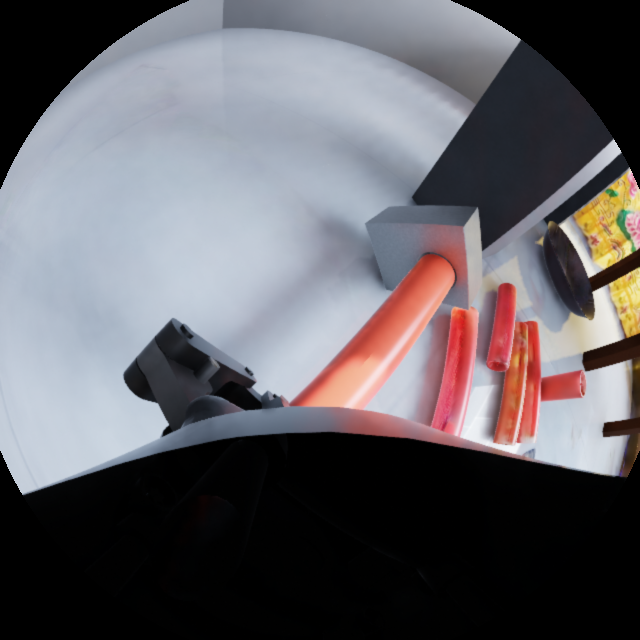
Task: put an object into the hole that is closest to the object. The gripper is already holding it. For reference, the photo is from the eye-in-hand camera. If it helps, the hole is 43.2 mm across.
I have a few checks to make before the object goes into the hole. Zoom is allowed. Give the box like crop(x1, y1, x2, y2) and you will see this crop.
crop(330, 240, 500, 410)
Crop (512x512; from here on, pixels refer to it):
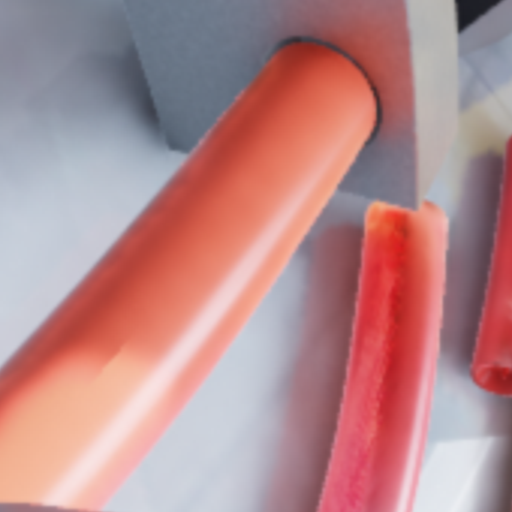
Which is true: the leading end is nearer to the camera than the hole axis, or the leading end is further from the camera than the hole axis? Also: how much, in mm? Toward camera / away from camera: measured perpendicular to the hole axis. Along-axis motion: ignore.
Nearer, 2.0 mm
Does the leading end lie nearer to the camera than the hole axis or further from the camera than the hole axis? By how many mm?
Nearer, 2.0 mm
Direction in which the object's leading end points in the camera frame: [0.68, -0.65, 0.33]
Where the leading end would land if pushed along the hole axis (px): [322, 94]
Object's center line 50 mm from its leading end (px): [244, 195]
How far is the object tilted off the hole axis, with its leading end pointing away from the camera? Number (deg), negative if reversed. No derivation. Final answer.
-1
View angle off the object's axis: 43°
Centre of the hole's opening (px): [319, 97]
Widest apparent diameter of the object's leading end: 123 px
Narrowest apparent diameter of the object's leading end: 87 px
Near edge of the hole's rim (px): [350, 54]
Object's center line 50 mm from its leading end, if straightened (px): [245, 193]
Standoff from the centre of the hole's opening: 0.5 mm
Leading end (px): [321, 94]
